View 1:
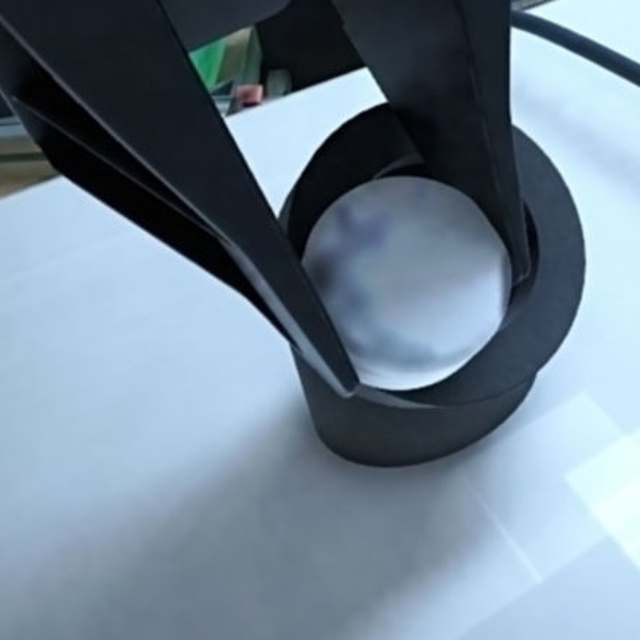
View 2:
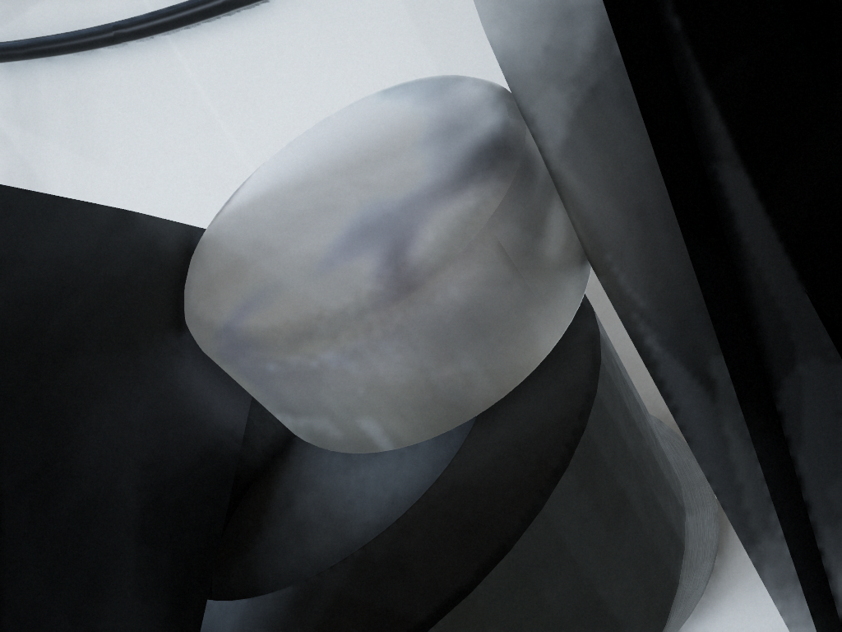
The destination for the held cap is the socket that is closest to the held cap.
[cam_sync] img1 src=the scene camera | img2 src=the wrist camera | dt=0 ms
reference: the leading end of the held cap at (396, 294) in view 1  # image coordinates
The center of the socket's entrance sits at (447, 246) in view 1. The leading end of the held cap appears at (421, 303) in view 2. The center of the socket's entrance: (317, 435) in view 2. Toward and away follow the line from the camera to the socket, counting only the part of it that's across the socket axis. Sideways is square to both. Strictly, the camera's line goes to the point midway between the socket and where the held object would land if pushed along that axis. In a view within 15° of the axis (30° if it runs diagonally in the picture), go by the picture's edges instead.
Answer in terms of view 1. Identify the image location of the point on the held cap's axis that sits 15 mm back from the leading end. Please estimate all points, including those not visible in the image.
(409, 273)
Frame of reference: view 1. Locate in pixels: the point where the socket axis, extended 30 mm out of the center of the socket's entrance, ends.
(497, 217)
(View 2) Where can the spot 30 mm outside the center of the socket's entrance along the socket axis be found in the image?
(162, 245)
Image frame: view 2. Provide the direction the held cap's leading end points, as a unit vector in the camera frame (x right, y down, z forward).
[0.48, 0.64, 0.60]
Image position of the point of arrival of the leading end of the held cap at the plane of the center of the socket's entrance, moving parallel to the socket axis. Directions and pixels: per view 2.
(456, 356)
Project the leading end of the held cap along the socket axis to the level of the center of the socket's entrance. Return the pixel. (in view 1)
(386, 300)
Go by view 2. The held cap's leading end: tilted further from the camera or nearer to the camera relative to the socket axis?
Further
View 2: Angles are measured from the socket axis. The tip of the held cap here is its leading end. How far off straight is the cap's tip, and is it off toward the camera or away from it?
10°, away from the camera
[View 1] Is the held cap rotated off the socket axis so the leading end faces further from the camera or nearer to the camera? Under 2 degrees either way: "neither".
neither
